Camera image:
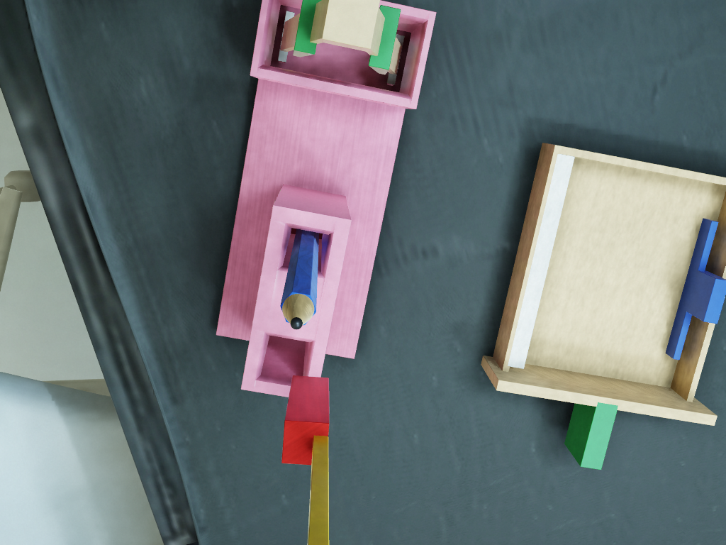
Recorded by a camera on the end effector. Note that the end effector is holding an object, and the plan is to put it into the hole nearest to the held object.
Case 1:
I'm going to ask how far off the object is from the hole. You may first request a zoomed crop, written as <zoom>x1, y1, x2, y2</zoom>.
<zoom>210, 300, 400, 490</zoom>
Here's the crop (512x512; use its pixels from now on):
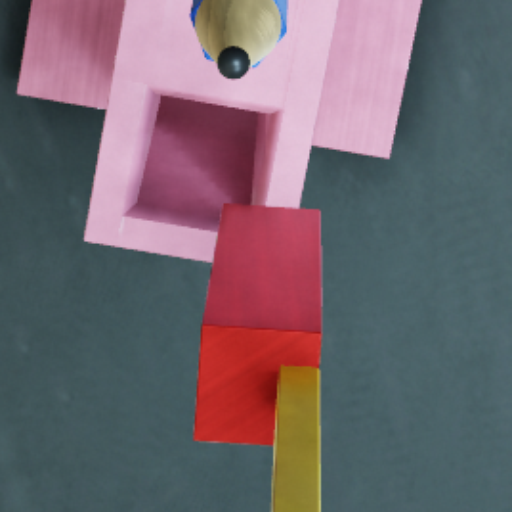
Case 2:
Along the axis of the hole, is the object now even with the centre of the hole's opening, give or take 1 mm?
No
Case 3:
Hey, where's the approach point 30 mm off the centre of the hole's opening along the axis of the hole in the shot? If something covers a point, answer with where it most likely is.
(193, 227)
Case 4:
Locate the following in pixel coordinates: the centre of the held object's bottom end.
(268, 254)
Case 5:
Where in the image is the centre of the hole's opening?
(202, 162)
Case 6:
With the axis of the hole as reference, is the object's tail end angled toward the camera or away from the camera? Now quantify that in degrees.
Toward, 5 degrees
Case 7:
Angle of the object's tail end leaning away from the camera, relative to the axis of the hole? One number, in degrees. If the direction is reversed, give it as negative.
-5
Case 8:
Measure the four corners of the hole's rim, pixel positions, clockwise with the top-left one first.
(147, 87), (280, 110), (256, 235), (125, 213)
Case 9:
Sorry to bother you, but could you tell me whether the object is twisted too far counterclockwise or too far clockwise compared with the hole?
Counterclockwise
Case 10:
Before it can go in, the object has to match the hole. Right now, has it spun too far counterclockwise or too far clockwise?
counterclockwise
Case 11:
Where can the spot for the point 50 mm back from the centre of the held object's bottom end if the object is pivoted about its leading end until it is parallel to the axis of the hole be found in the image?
(261, 396)
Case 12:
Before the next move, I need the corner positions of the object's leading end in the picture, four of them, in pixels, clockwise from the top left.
(222, 202), (320, 209), (313, 305), (215, 298)
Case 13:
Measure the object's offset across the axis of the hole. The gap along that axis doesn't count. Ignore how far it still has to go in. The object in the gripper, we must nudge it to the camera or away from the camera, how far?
To the camera, 4 mm.
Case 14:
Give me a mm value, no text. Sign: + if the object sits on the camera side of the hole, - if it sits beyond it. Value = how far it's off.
-4
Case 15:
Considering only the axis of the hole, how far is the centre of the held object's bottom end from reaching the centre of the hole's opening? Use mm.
27 mm
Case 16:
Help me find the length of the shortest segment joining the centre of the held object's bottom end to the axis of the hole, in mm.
12 mm
